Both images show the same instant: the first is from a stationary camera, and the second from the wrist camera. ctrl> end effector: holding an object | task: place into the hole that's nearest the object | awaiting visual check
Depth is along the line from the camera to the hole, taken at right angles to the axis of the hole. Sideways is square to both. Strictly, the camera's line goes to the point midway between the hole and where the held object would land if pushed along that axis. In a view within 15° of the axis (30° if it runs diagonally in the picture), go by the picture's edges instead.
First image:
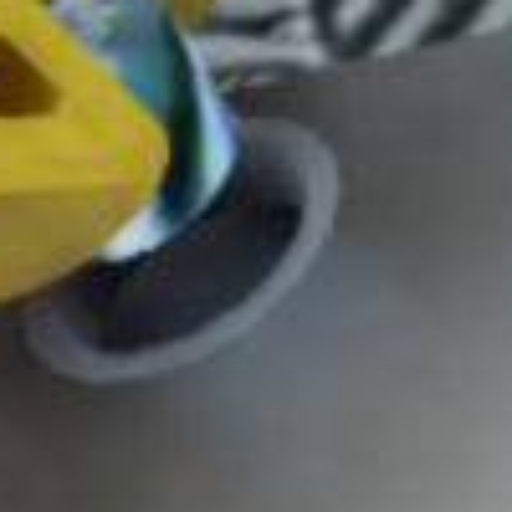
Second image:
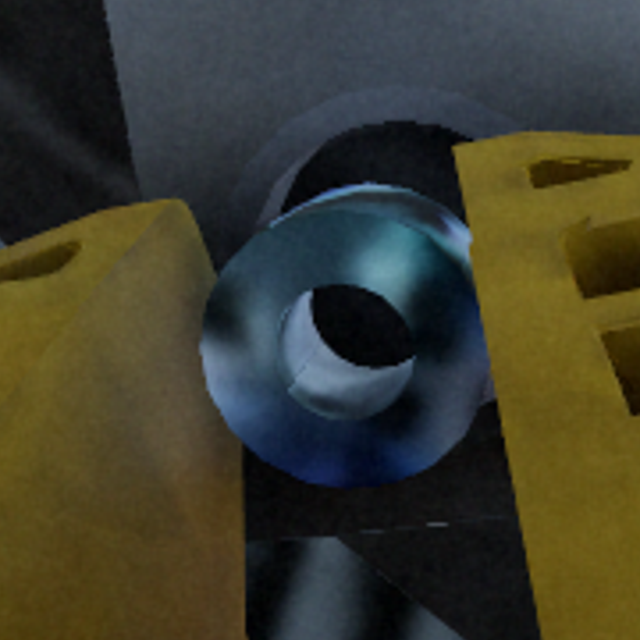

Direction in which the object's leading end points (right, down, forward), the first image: [0.37, 0.70, 0.61]
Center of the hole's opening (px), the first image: (172, 237)
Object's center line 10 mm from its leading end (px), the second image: (350, 341)
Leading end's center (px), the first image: (139, 184)
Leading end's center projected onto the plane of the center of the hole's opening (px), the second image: (385, 291)
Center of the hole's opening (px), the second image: (402, 275)
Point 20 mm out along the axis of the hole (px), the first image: (39, 37)
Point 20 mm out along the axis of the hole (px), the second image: (349, 349)
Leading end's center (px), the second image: (374, 306)
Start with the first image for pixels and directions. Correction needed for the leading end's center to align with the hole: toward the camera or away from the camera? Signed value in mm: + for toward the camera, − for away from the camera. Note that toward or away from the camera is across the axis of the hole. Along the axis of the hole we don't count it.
1.8
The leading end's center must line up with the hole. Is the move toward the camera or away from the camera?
Toward
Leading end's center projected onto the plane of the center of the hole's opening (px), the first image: (167, 226)
